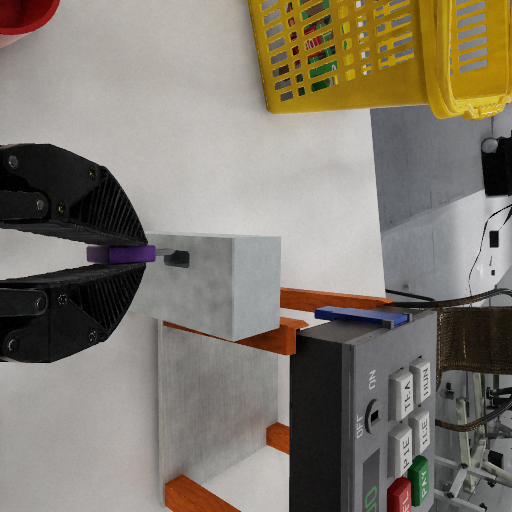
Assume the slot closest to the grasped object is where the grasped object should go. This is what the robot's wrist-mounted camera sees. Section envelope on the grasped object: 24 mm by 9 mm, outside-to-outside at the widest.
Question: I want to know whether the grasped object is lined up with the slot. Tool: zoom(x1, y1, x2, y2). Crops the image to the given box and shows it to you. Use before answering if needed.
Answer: zoom(60, 170, 230, 340)
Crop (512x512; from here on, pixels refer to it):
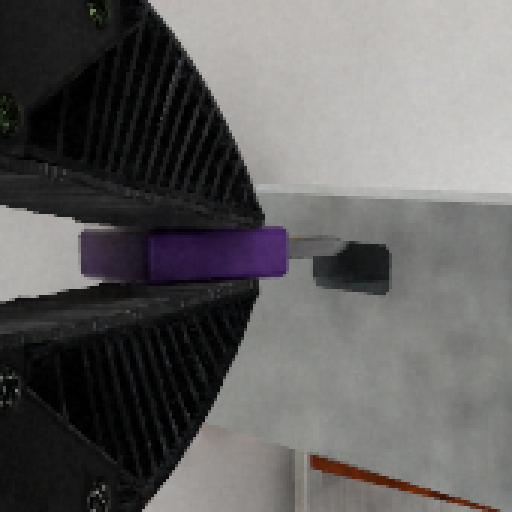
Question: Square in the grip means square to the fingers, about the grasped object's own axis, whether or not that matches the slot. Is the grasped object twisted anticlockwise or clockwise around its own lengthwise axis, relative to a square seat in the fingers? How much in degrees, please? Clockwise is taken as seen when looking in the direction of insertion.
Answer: 2.5 deg clockwise
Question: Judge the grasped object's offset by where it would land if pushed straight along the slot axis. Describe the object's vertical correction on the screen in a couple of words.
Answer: Move it down
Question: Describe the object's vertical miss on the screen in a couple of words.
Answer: Too far up
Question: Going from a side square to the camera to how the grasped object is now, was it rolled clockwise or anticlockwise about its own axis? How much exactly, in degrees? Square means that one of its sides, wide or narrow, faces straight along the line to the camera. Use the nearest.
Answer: 3.9 deg clockwise
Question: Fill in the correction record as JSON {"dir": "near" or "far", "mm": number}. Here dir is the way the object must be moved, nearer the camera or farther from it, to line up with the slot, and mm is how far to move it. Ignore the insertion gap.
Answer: {"dir": "far", "mm": 2.9}
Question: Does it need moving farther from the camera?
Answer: Yes.
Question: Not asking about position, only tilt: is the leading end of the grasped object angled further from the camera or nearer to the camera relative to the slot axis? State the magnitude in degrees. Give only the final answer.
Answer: 0.0 deg
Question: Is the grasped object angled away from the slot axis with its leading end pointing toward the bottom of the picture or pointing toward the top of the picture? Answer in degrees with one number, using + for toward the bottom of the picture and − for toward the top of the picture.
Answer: +0.1
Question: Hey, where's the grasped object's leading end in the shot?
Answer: (336, 244)
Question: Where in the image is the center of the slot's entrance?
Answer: (349, 266)
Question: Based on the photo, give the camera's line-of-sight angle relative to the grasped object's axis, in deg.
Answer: 53.9
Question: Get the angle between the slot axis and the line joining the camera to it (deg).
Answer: 53.4
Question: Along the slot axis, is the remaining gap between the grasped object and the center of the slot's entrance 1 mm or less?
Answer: No
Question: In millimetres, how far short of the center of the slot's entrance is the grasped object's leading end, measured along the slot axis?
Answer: 4.9 mm
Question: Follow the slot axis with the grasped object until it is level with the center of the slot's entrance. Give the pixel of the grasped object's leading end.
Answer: (357, 243)
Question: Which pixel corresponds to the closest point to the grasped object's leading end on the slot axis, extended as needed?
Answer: (329, 268)
